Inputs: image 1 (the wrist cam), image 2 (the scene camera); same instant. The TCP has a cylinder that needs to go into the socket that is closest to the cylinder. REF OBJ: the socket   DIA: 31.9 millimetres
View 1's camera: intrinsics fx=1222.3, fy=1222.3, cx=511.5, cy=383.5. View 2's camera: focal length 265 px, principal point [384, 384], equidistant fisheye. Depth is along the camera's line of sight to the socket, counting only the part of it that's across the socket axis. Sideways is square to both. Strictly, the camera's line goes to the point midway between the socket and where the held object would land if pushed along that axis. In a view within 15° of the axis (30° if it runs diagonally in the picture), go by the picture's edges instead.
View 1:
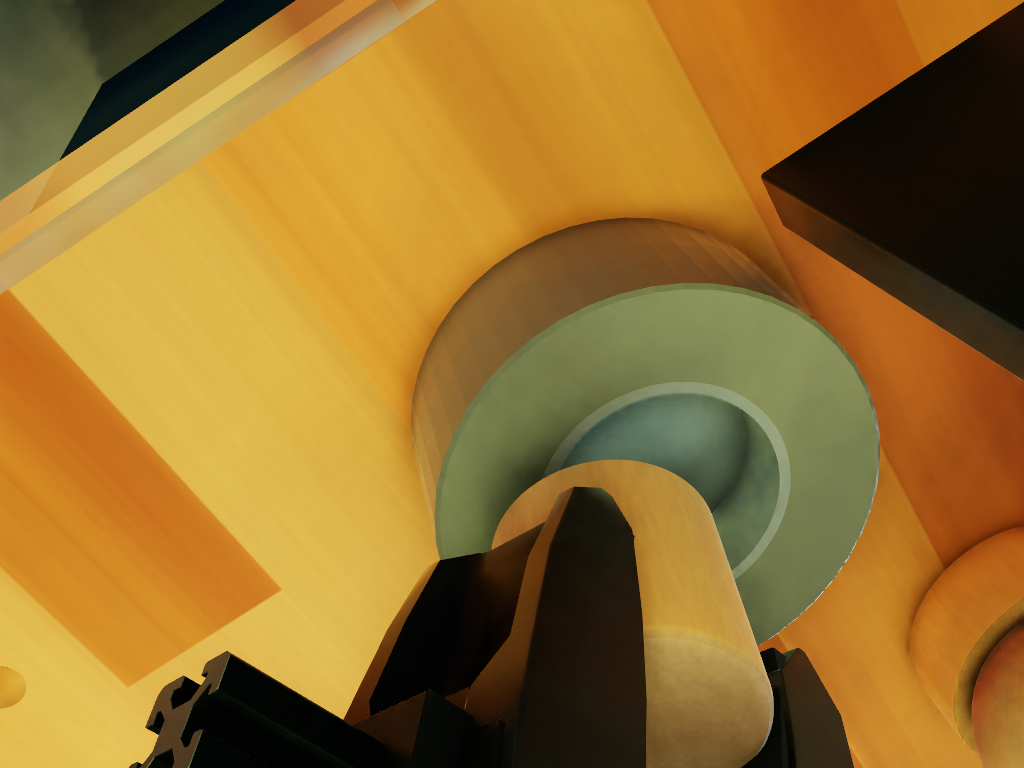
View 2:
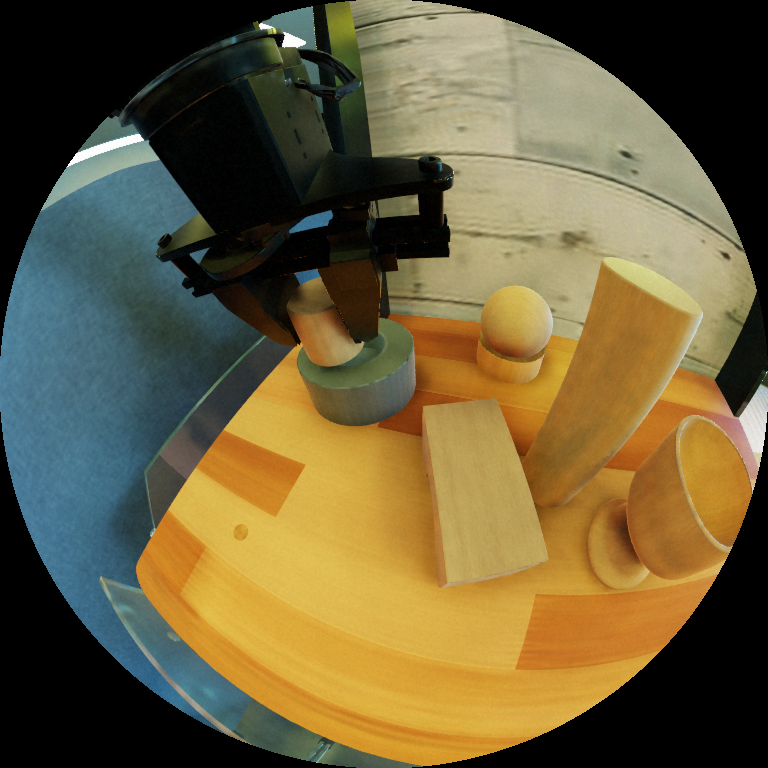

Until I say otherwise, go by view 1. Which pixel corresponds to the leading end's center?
[604, 551]

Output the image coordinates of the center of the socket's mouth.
[664, 501]

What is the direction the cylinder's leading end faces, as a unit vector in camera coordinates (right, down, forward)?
[-0.08, -0.53, 0.84]

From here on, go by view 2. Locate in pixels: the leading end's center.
[335, 343]

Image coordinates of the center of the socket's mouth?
[353, 345]

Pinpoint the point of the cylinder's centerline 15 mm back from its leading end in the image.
[326, 319]

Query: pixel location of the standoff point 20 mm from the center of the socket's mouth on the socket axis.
[346, 311]

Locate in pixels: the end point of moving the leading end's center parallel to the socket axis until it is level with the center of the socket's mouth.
[338, 356]

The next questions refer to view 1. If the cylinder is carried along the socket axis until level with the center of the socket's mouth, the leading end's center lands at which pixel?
[589, 520]

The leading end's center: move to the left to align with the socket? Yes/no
no

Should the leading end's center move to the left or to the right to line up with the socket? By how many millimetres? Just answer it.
9.9 mm right

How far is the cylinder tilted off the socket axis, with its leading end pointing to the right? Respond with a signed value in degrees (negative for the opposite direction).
+9

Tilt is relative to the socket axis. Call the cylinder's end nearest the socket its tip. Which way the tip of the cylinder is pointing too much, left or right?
It points too much to the right.

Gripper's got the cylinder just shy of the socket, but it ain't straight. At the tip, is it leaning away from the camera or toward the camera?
Toward

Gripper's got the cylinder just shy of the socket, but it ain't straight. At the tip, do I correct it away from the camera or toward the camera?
Away

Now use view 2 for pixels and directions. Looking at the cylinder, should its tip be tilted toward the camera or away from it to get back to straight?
toward

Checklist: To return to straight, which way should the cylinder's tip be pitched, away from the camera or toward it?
The tip should be pitched 9° toward the camera.
